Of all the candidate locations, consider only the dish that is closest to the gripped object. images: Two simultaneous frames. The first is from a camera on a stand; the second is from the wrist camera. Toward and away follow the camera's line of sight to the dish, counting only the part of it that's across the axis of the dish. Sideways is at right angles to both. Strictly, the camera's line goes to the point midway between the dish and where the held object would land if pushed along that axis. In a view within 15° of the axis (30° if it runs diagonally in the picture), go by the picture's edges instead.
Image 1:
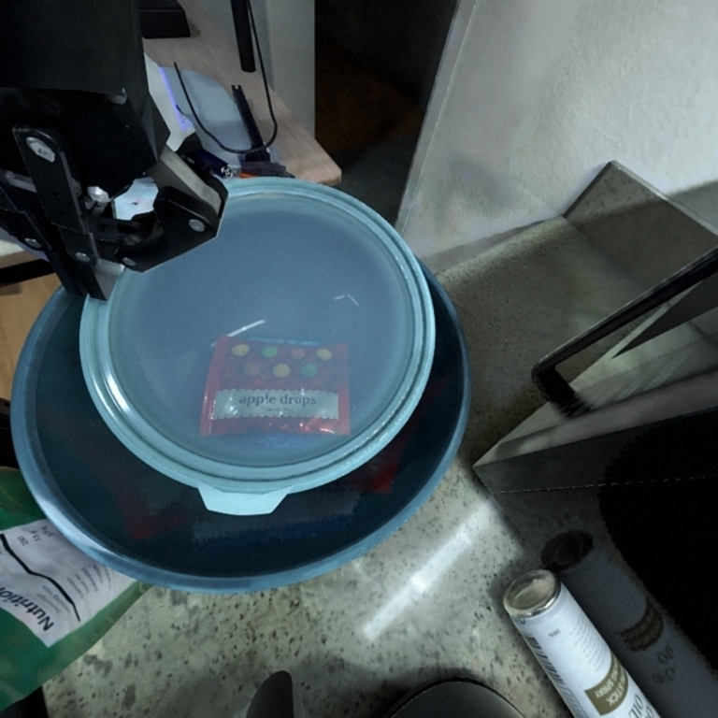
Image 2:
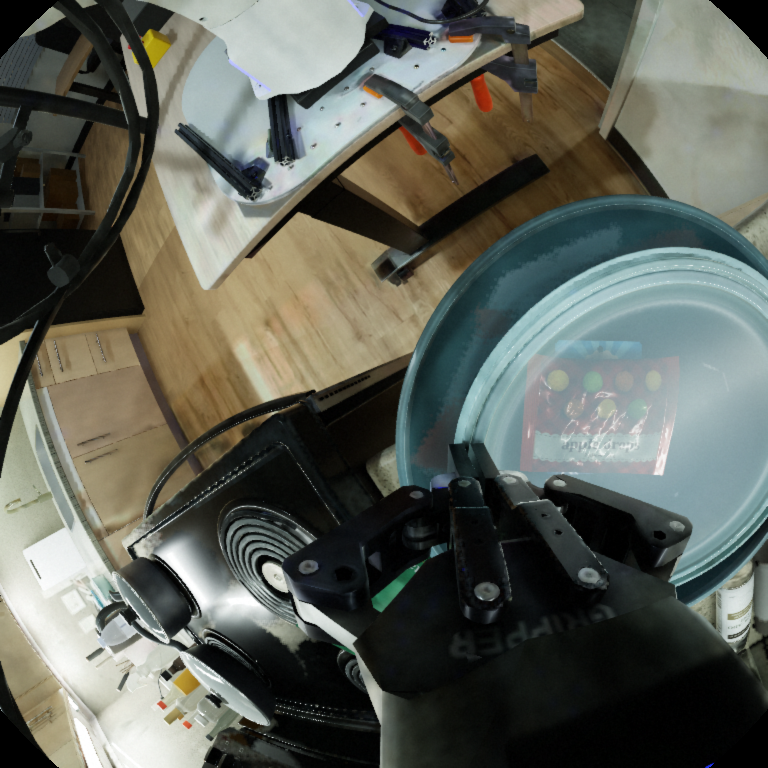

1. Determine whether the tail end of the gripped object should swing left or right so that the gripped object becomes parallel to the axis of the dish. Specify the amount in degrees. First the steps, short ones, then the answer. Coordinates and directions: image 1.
Leading end at [272, 322]
10 mm back along its center line: [269, 316]
If it were straight, that would be at [270, 313]
The difference has a component of 0.8 px left
At about 1.61 px/mm, that's 0.8 / 1.61 = 0.5 mm
Its tail end leans asin(0.5 / 10) = 3° that way, so its leading end points right
Final answer: Right, 3°

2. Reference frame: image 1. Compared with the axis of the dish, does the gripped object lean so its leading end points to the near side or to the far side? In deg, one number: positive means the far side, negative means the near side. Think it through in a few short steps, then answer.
Leading end at [272, 322]
10 mm back along its center line: [269, 316]
If it were straight, that would be at [270, 313]
The difference has a component of 2.3 px to the near side
At about 1.28 px/mm, that's 2.3 / 1.28 = 1.8 mm
Its tail end leans asin(1.8 / 10) = 10° that way, so its leading end points to the far side
Final answer: 10
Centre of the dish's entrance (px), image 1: [274, 334]
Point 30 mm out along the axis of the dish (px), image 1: [268, 308]
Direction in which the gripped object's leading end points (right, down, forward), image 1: [-0.15, 0.28, 0.95]
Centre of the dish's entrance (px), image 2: [639, 463]
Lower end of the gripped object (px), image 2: [647, 474]
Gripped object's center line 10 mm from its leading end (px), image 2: [652, 486]
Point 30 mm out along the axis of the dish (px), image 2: [655, 487]
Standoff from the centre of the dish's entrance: 15.0 mm
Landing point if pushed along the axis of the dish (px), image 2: [640, 463]
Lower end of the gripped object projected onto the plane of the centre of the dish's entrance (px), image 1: [274, 334]
